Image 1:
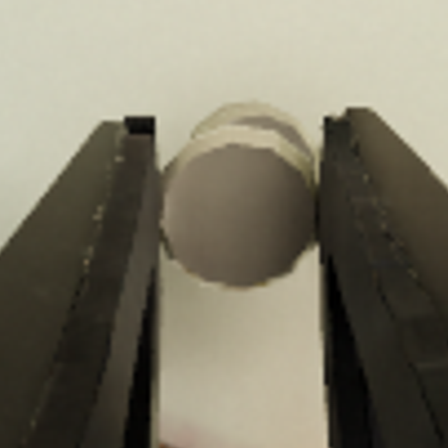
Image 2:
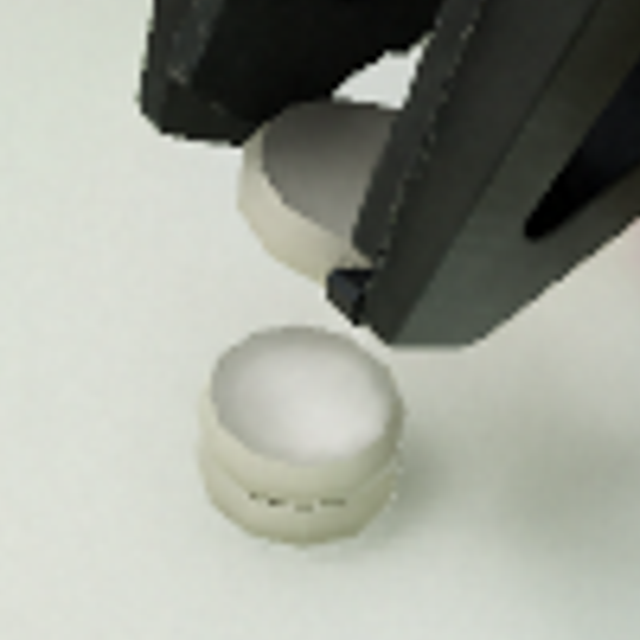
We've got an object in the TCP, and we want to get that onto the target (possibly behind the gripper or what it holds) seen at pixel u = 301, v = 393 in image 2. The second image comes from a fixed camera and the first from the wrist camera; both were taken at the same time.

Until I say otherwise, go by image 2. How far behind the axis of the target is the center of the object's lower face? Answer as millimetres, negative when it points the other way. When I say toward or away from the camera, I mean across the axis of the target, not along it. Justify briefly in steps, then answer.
Leading end at [351, 217], target at [301, 393]
Gap along the axis ≈ 21.4 mm
Pushed straight on, it lands at [336, 423]
Its miss has a component of 27.8 px toward the viewer
Scale that way ≈ 10.03 px/mm
Offset = 27.8 / 10.03 = 2.8 mm
=> -2.8

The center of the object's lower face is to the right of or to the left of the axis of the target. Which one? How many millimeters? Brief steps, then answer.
Leading end at [351, 217], target at [301, 393]
Gap along the axis ≈ 21.4 mm
Pushed straight on, it lands at [336, 423]
Its miss has a component of 36.6 px to the right
Scale that way ≈ 13.19 px/mm
Offset = 36.6 / 13.19 = 2.8 mm
=> right, 2.8 mm
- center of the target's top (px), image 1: [256, 174]
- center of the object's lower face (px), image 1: [238, 204]
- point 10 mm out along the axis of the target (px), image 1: [265, 185]
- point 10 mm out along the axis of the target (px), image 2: [306, 301]
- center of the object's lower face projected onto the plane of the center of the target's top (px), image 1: [223, 177]
